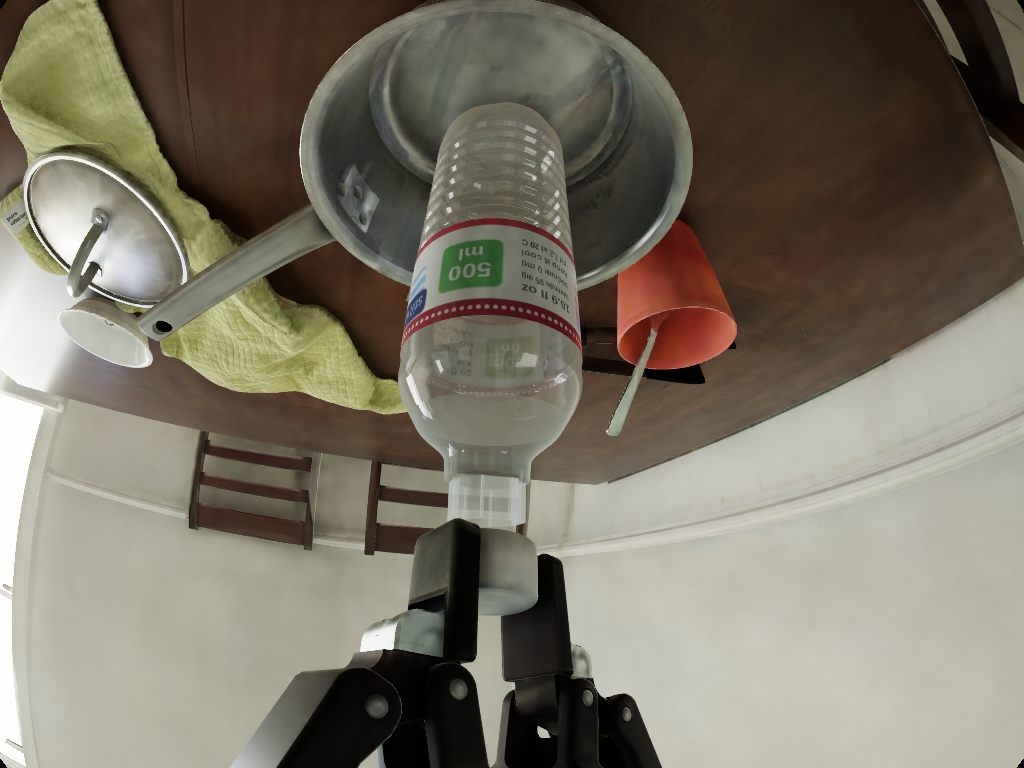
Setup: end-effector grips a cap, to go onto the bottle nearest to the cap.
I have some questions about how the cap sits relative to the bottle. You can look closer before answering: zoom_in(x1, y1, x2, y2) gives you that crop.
zoom_in(410, 510, 570, 670)
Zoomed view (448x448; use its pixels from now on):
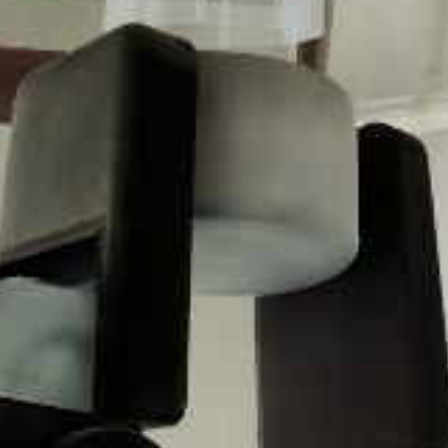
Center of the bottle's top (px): (212, 34)
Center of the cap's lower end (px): (212, 113)
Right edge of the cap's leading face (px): (355, 114)
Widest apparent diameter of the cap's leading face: 286 px
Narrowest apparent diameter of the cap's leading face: 116 px
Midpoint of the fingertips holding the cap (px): (222, 104)
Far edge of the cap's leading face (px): (211, 165)
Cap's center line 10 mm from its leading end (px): (211, 200)
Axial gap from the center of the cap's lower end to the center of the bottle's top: 9 mm

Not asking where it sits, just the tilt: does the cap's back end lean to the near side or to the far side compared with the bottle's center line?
Near side

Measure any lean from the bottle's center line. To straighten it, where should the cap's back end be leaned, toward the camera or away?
It should be leaned away from the camera.

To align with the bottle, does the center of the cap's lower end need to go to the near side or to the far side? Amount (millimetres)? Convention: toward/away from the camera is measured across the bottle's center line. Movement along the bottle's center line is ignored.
Hard to tell from this view: probably between 2 mm to the near side and 11 mm to the far side. I'd look again from closer, or from another side.
